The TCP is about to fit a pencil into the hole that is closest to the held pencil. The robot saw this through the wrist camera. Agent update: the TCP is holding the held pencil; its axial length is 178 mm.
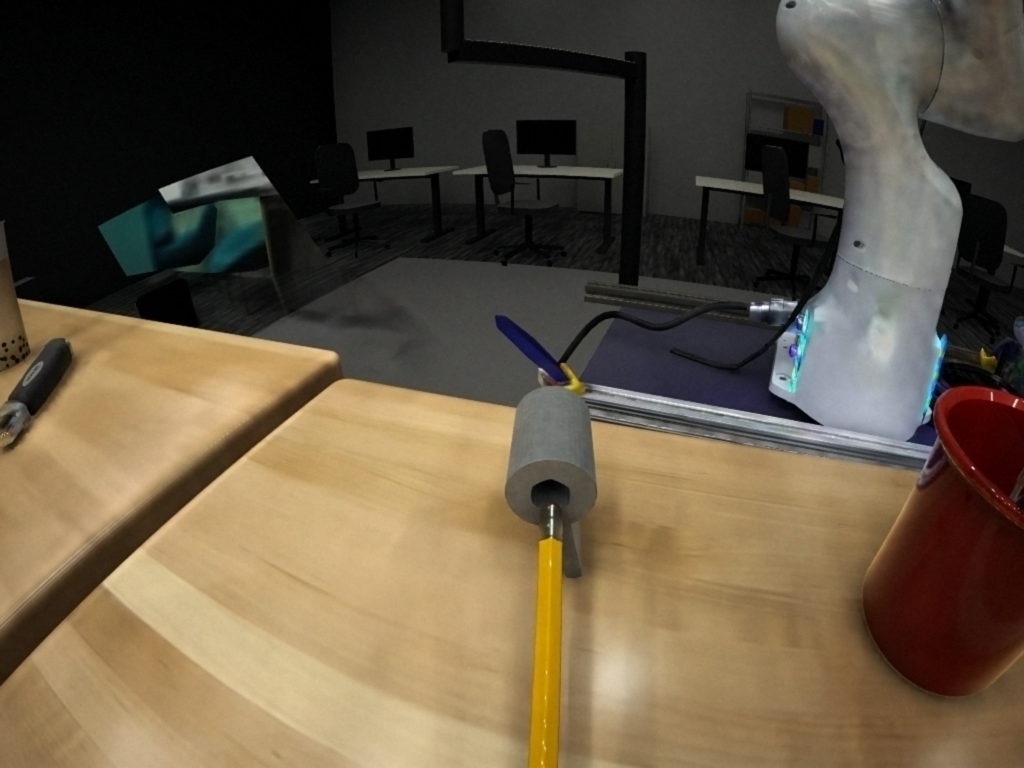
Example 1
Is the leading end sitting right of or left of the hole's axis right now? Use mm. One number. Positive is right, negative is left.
0.2

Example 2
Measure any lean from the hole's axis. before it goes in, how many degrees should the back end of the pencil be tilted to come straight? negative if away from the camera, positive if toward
+8°

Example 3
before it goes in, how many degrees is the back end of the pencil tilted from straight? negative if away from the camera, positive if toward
-8°

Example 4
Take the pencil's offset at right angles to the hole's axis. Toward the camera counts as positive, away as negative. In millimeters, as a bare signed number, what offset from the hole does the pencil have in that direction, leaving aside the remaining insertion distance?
-3.3

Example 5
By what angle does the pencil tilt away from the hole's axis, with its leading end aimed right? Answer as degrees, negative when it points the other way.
-1
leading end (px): (551, 507)
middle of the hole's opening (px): (550, 495)
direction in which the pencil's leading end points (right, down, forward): [0.07, -0.60, 0.80]
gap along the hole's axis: 2.1 mm
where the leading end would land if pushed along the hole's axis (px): (551, 503)
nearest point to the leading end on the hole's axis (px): (550, 499)
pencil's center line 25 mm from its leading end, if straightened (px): (549, 567)
